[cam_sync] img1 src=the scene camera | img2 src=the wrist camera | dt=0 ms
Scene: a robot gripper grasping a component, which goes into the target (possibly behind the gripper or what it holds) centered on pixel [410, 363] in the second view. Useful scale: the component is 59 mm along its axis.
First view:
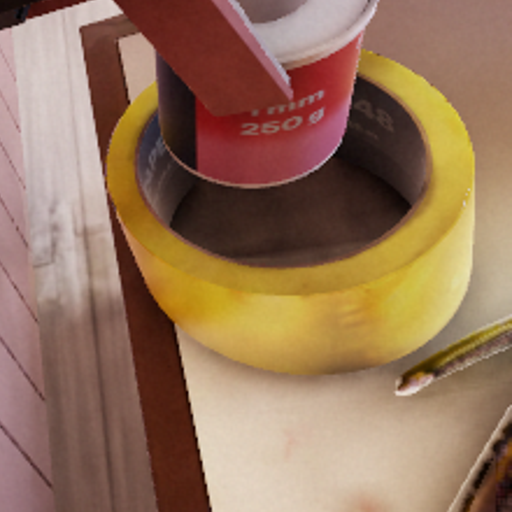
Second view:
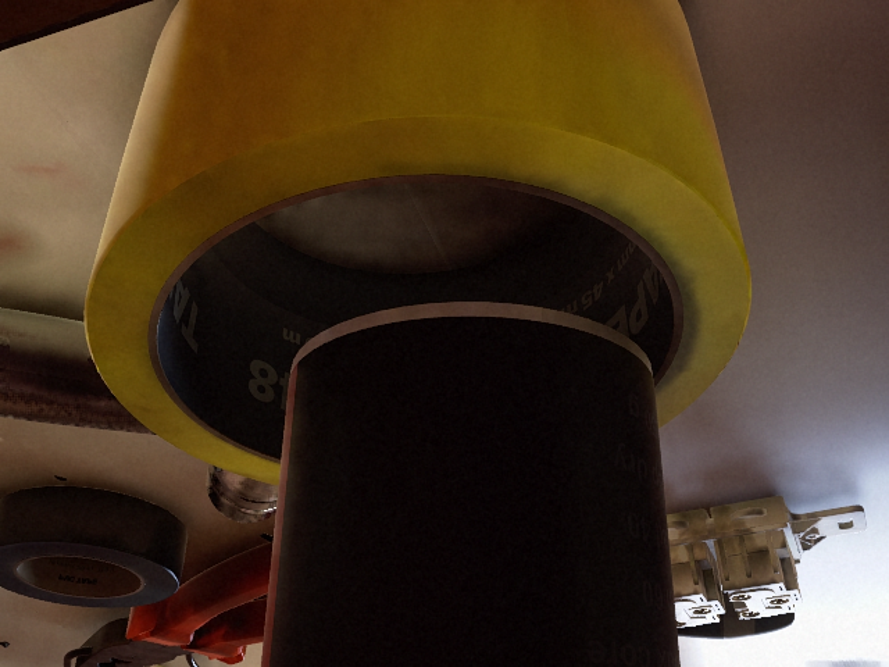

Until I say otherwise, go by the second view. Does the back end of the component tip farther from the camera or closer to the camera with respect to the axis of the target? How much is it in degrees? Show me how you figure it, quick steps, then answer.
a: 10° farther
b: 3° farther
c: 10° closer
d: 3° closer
If it were straight, the component would be seen about 58° from end-on
It's seen about 68° from end-on
Its back end leans 68 - 58 = 10° farther from the camera, so its leading end points closer to the camera
Answer: a

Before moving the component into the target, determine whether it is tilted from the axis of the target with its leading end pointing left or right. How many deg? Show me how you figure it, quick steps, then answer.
Leading end at (470, 384)
30 mm back along its center line: (469, 598)
If it were straight, that would be at (475, 588)
The difference has a component of 4.5 px left
At about 7.84 px/mm, that's 4.5 / 7.84 = 0.6 mm
Its back end leans asin(0.6 / 30) = 1° that way, so its leading end points right
Answer: Right, 1°

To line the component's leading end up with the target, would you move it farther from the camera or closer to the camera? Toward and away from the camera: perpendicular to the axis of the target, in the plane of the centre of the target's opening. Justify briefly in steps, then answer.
The second view: leading end at (470, 384), target at (410, 363)
The first view: leading end at (249, 119), target at (269, 156)
Let g be the gap along the axis, d the offset away from the second view's camera, and s the offset to the right in the second view
s ≈ 9.0 mm
In the second view it looks 2.8 mm out along the axis: 0.84 g + 0.54 d - 0.02 s = 2.8
In the first view it looks -3.3 mm across the axis (right is positive): 0.96 d + 0.26 s = -3.3
Solving: g = 7.3 mm, d = -5.9 mm
Answer: Farther
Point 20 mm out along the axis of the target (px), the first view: (260, 116)
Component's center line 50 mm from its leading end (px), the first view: (255, 8)
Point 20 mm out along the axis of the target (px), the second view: (407, 482)
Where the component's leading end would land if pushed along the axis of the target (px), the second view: (469, 342)
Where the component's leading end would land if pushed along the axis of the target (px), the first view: (252, 133)

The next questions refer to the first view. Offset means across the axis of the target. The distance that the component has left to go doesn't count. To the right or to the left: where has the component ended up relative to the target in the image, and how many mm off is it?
To the left, 3.2 mm
